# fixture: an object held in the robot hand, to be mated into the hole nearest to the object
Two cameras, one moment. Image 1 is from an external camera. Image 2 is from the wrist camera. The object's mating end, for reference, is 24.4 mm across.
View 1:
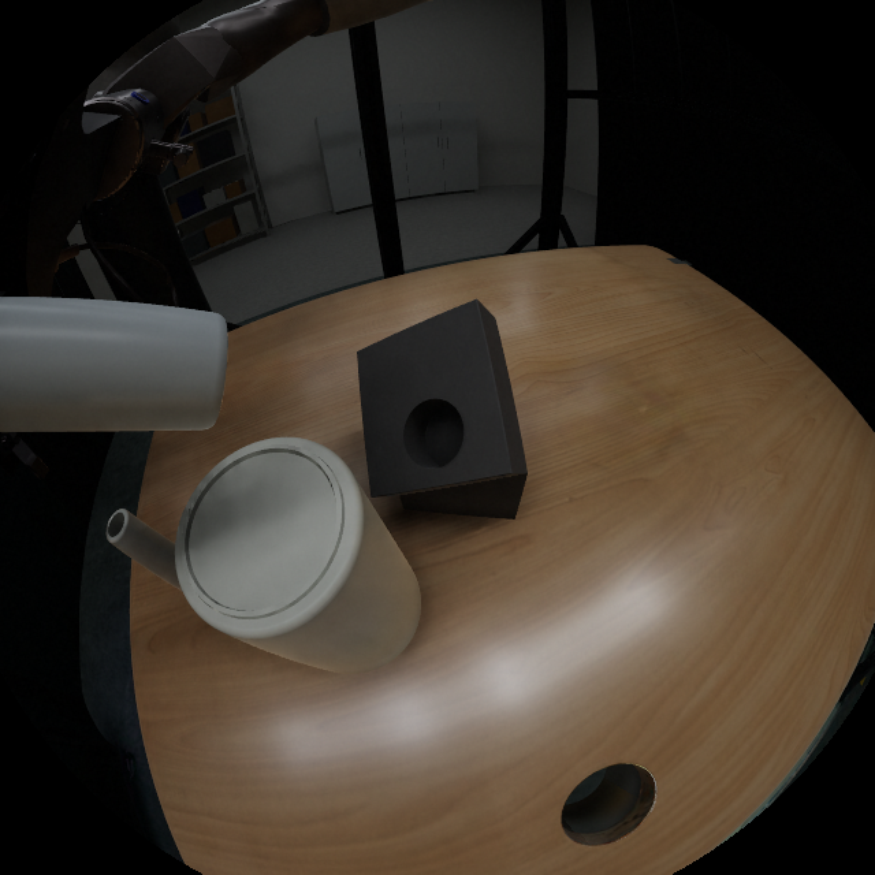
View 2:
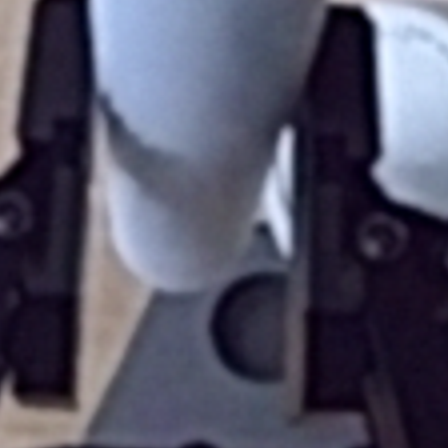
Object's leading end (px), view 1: (214, 371)
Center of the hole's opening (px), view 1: (432, 433)
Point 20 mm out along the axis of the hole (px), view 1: (404, 428)
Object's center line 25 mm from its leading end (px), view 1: (102, 365)
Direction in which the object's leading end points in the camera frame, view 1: [0.64, -0.02, 0.77]
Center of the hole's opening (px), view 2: (265, 326)
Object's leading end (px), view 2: (181, 228)
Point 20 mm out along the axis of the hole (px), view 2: (258, 311)
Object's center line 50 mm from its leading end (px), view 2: (191, 138)
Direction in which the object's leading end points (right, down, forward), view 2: [-0.03, 0.40, 0.92]
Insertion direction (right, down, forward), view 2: [0.16, 0.41, 0.90]
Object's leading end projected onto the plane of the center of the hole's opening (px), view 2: (241, 325)
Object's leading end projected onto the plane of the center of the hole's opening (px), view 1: (443, 425)
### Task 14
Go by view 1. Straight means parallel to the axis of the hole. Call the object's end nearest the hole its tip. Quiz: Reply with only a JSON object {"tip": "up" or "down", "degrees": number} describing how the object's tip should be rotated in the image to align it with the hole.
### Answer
{"tip": "down", "degrees": 8}
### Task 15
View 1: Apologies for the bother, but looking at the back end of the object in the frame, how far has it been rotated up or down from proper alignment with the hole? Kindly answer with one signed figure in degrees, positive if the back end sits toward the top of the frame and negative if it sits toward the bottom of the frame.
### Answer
-8°
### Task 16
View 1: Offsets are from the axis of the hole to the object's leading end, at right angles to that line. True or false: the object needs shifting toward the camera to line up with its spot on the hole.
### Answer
False
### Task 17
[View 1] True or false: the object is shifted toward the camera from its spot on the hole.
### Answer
True
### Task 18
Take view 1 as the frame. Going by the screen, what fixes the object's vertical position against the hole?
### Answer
Bring it lower
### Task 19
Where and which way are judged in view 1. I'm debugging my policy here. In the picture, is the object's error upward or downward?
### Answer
Upward
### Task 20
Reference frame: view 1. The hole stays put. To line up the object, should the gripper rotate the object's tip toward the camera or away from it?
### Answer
Rotate the tip 8° away from the camera.
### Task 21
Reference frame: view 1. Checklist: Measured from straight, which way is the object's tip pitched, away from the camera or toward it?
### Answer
The tip is pitched 8° toward the camera.
